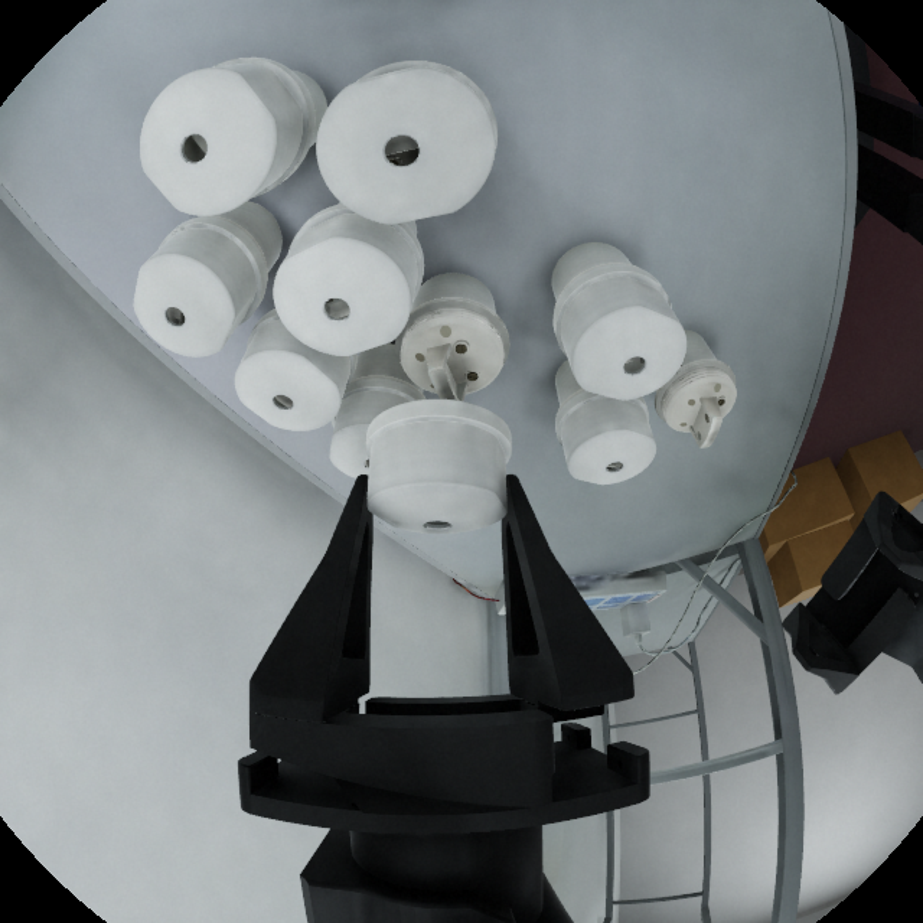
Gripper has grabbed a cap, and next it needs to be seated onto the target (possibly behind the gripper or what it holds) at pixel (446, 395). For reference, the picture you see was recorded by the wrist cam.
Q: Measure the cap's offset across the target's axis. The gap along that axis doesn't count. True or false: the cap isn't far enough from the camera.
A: False
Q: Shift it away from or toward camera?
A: Toward
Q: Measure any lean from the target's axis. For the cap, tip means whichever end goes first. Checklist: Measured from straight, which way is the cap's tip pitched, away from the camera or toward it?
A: The tip is pitched 9° toward the camera.
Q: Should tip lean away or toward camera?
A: away
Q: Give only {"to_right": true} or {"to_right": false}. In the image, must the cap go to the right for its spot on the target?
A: {"to_right": true}
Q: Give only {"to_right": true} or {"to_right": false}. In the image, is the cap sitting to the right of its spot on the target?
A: {"to_right": false}
